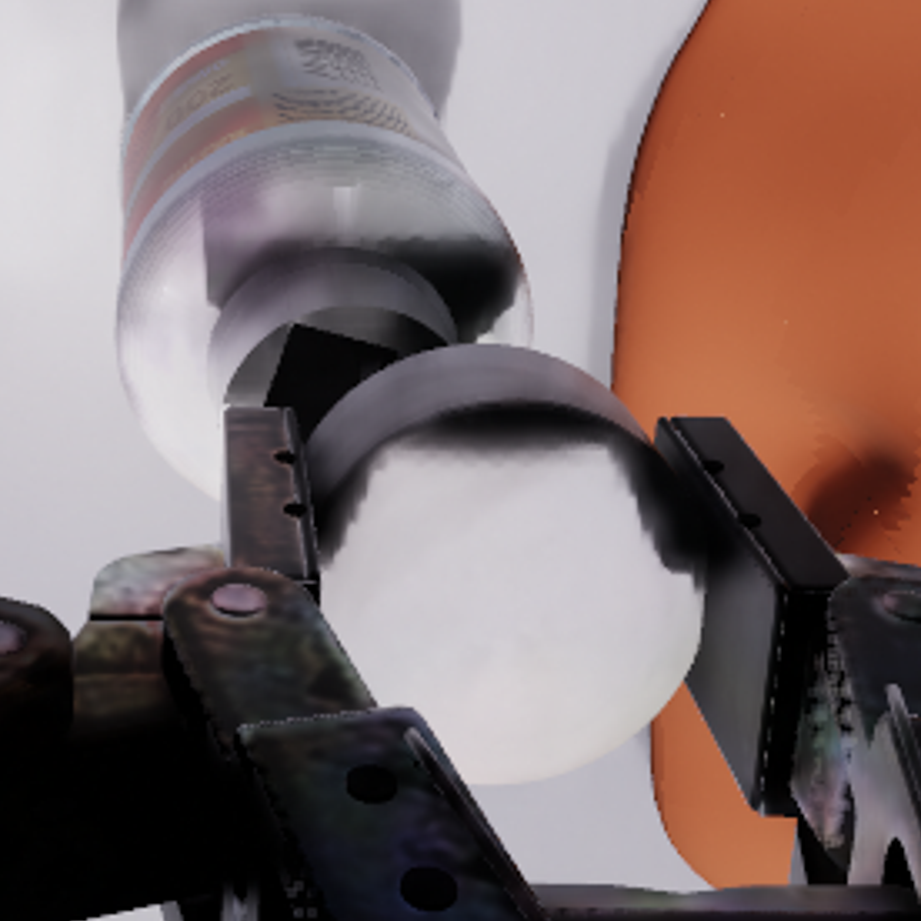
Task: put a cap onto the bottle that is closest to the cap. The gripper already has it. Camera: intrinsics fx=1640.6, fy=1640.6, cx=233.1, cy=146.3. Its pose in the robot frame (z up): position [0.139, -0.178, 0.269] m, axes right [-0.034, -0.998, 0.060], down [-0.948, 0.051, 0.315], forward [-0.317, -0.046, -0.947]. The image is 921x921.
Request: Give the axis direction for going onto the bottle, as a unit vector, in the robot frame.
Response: [0.00, 0.00, -1.00]
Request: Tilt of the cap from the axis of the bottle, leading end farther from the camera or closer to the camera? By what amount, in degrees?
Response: 5.9° farther
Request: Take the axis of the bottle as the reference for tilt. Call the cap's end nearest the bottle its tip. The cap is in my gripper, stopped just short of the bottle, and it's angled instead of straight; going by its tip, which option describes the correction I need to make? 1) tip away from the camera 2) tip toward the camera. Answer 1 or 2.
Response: 2
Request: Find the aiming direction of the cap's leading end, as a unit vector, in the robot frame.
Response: [-0.10, -0.01, -0.99]
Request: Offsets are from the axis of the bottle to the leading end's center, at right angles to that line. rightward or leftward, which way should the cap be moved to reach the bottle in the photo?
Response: leftward
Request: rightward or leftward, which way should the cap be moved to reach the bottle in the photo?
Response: leftward
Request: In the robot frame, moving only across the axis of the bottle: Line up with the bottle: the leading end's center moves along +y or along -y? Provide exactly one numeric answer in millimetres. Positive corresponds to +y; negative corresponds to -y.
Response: 9.1
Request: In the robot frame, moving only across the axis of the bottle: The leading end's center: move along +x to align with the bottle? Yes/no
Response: No
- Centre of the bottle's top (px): (348, 424)
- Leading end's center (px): (474, 526)
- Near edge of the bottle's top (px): (311, 310)
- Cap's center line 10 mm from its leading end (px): (493, 572)
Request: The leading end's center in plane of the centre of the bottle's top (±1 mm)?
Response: No
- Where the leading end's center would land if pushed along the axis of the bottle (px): (424, 393)
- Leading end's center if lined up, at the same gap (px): (385, 562)
